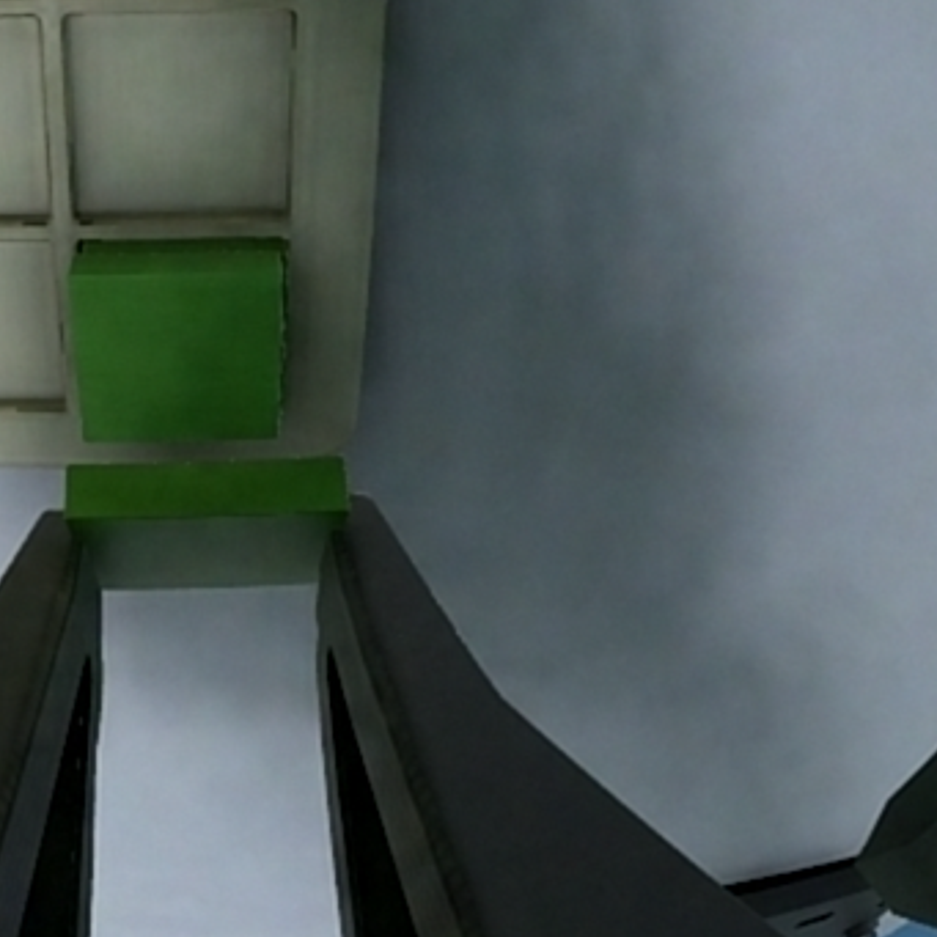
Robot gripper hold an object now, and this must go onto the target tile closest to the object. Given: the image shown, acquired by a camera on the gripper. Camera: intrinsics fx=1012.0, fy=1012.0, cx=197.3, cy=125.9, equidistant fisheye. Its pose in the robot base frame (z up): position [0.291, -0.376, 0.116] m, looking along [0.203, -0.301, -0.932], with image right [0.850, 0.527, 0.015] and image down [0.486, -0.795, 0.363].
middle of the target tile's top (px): (177, 363)
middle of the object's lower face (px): (205, 507)
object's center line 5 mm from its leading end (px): (207, 553)
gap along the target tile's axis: 25.8 mm
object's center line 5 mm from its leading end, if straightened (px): (206, 541)
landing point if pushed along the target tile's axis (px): (201, 362)
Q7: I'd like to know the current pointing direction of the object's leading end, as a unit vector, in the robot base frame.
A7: [-0.26, 0.39, -0.89]
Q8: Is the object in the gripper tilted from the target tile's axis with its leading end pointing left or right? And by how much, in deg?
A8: 1° left
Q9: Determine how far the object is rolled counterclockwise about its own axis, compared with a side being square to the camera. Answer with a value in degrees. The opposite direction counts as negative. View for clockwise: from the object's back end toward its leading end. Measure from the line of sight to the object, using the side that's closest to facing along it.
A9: -1
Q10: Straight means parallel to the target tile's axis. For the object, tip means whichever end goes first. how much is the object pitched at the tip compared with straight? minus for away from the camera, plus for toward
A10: +28°
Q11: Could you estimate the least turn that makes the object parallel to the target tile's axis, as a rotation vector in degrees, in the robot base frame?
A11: [-23, -15, 0]
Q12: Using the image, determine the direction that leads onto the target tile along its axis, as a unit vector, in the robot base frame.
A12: [0.00, 0.00, -1.00]
